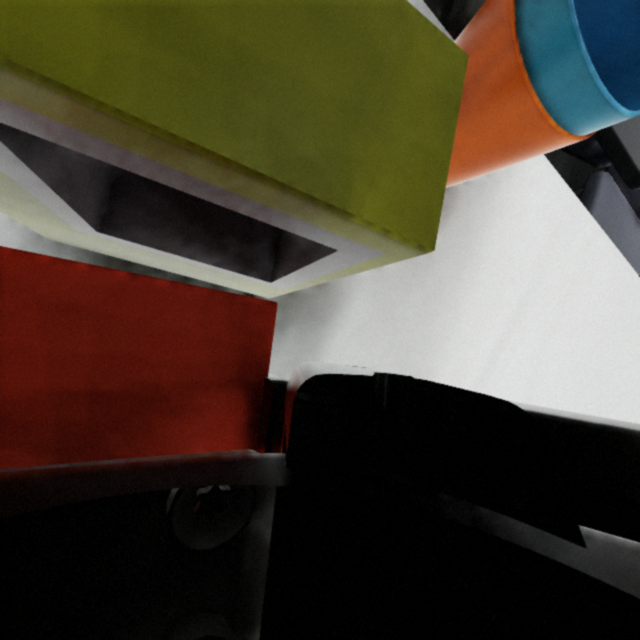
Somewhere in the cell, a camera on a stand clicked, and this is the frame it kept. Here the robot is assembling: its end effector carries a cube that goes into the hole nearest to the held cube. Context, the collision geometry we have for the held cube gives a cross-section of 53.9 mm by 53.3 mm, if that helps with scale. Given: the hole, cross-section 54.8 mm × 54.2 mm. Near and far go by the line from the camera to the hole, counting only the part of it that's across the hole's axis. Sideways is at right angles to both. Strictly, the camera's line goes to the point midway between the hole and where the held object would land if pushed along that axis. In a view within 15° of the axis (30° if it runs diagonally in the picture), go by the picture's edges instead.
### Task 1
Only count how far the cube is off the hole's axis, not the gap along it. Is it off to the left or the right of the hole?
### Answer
left
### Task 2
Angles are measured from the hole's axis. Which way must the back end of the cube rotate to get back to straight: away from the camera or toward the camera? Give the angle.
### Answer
Away from the camera, 6°
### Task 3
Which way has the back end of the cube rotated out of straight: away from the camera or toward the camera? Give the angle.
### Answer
Toward the camera, 6°
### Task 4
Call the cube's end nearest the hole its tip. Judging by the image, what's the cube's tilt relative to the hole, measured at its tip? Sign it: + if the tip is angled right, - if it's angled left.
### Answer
-3°
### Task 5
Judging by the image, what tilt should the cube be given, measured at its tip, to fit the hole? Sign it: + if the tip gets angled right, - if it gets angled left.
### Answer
3°
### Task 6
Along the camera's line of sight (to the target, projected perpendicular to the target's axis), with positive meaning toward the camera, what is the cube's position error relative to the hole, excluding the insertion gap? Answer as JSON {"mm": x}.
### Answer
{"mm": -12}
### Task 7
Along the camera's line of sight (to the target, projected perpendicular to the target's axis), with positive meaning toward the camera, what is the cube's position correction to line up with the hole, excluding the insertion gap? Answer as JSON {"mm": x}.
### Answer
{"mm": 12}
